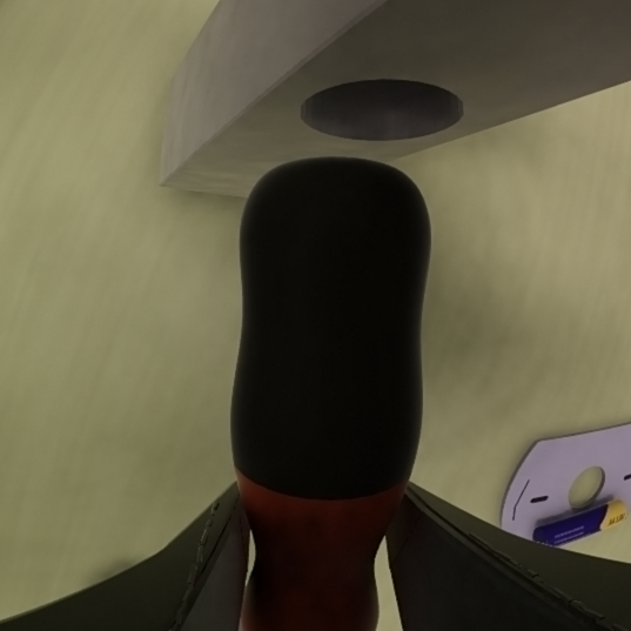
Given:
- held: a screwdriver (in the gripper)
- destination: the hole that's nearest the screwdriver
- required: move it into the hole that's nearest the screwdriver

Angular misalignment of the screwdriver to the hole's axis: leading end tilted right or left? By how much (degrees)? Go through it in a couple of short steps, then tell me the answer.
Leading end at [337, 165]
50 mm back along its center line: [322, 468]
If it were straight, that would be at [326, 471]
The difference has a component of 4.7 px left
At about 6.2 px/mm, that's 4.7 / 6.2 = 0.8 mm
Its rear end leans asin(0.8 / 50) = 1° that way, so its leading end points right
Answer: Right, 1°
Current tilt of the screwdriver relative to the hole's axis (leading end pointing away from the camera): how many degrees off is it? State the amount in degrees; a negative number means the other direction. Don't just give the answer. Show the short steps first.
If it were straight, the screwdriver would be seen about 75° from end-on
It's seen about 77° from end-on
Its rear end leans 77 - 75 = 2° away from the camera, so its leading end points toward the camera
Answer: -2
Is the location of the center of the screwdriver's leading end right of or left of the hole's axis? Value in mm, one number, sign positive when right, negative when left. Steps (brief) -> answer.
Leading end at [337, 165], hole at [382, 115]
Gap along the axis ≈ 11.4 mm
Pushed straight in, it lands at [337, 99]
Its miss has a component of 44.0 px left
Scale that way ≈ 5.69 px/mm
Offset = 44.0 / 5.69 = 7.7 mm
Answer: -7.7
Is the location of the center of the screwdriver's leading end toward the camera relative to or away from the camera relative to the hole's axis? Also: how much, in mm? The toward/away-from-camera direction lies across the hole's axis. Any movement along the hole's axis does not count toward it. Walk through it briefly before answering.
Leading end at [337, 165], hole at [382, 115]
Gap along the axis ≈ 11.4 mm
Pushed straight in, it lands at [337, 99]
Its miss has a component of 16.3 px toward the camera
Scale that way ≈ 2.15 px/mm
Offset = 16.3 / 2.15 = 7.6 mm
Answer: Toward, 7.6 mm
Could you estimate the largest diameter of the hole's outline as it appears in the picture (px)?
165 px
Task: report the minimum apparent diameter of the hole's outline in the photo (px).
62 px
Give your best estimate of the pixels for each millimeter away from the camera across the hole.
2.0
